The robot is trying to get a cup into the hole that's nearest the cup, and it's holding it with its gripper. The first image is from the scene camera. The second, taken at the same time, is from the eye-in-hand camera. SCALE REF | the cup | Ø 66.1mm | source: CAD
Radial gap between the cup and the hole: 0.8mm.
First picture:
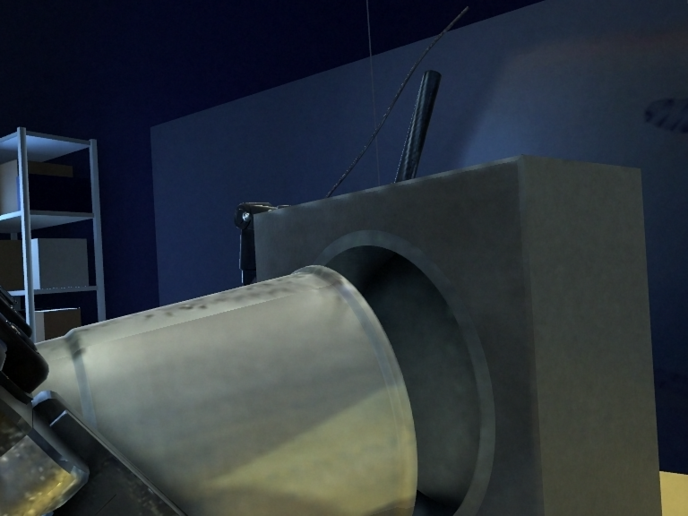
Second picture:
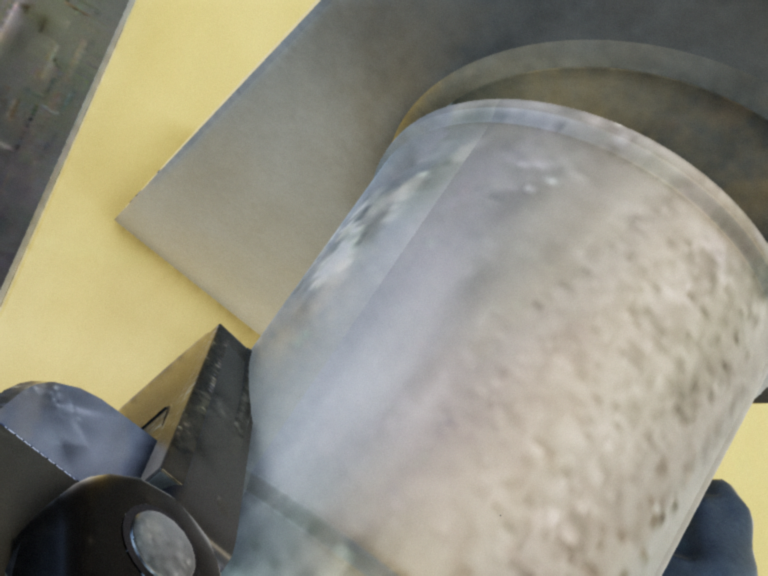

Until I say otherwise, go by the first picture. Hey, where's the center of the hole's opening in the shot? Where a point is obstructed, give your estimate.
[370, 386]
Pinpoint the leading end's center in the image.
[333, 404]
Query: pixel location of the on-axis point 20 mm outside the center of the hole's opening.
[299, 402]
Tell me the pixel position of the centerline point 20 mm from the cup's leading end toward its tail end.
[253, 427]
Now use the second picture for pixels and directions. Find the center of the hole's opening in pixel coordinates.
[593, 248]
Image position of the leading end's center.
[549, 279]
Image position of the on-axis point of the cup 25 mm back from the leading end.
[470, 403]
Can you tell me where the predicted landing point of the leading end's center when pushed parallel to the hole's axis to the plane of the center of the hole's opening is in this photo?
[566, 239]
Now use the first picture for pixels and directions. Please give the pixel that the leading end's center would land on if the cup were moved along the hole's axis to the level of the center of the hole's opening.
[362, 397]
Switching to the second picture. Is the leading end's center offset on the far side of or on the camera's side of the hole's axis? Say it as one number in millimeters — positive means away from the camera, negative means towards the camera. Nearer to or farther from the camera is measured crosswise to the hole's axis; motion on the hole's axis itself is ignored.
0.2
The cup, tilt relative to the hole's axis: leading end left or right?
Right
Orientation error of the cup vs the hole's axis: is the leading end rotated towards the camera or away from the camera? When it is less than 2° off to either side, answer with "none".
none
